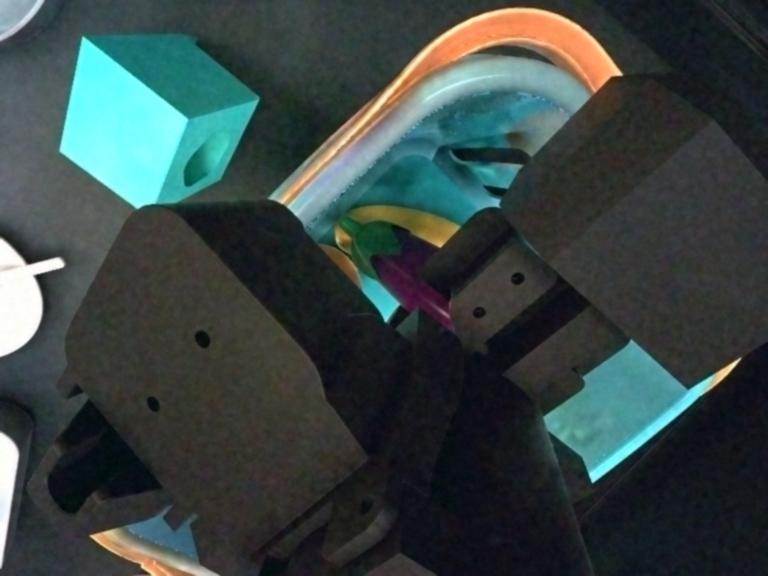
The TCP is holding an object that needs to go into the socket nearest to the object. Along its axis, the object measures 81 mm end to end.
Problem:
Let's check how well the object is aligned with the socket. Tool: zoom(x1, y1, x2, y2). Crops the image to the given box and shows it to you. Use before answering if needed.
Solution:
zoom(90, 0, 470, 380)
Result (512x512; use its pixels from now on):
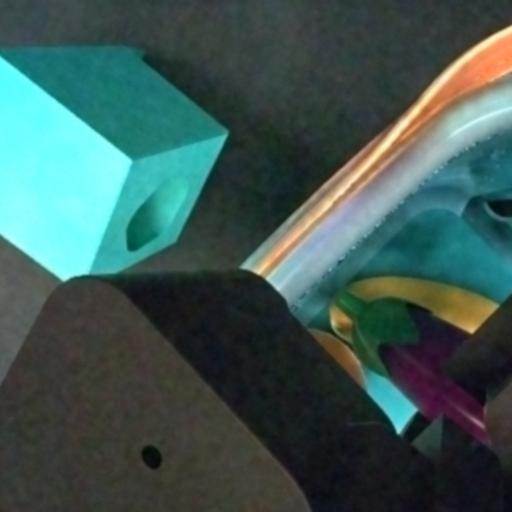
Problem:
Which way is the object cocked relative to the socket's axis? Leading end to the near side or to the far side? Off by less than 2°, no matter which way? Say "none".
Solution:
none
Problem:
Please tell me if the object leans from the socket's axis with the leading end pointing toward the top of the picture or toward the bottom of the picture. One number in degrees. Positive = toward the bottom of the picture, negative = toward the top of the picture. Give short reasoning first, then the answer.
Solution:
Leading end at [338, 296]
30 mm back along its center line: [412, 349]
If it were straight, that would be at [409, 352]
The difference has a component of 4.6 px toward the top of the picture
At about 2.99 px/mm, that's 4.6 / 2.99 = 1.5 mm
Its rear end leans asin(1.5 / 30) = 3° that way, so its leading end points toward the bottom of the picture
So: 3
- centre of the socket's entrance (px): [157, 213]
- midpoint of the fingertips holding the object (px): [464, 387]
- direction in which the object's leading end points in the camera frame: [-0.81, -0.57, -0.12]
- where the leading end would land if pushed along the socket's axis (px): [184, 174]
